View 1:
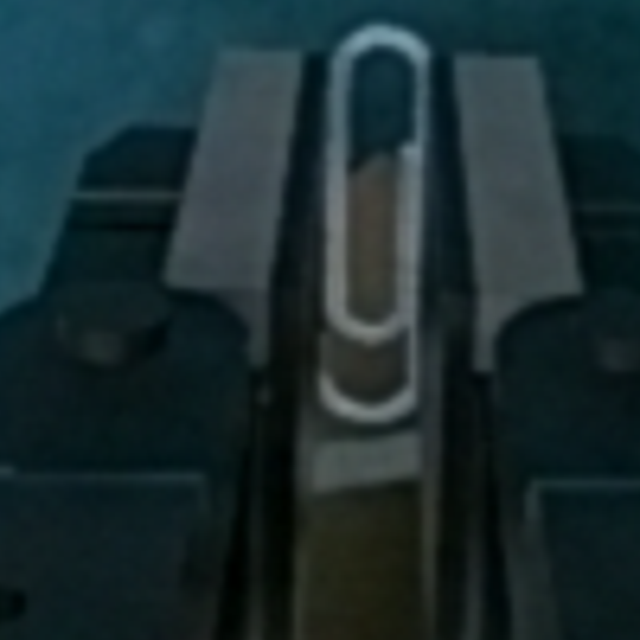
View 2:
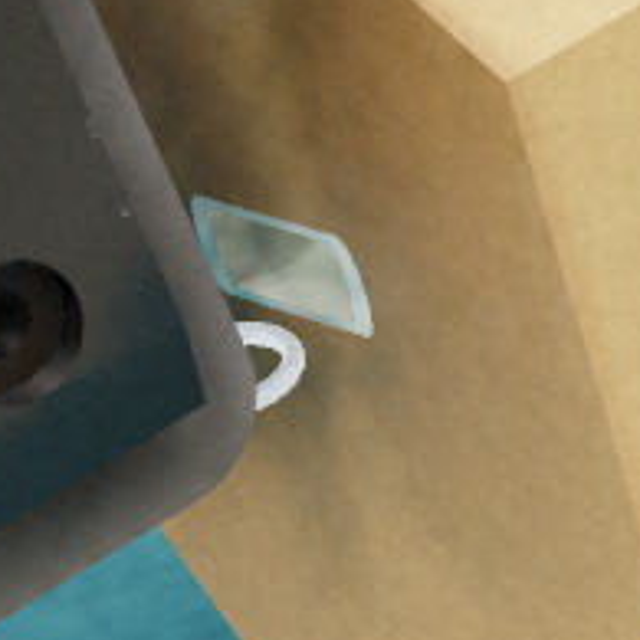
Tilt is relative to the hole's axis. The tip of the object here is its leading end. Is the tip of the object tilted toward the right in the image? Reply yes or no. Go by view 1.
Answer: no

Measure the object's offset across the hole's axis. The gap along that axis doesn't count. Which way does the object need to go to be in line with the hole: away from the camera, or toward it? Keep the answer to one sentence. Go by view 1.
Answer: It needs to go toward the camera.

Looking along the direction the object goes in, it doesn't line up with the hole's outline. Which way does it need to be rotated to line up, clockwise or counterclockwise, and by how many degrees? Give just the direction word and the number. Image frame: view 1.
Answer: counterclockwise 6

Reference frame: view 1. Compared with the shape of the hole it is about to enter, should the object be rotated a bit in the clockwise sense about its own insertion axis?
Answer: No
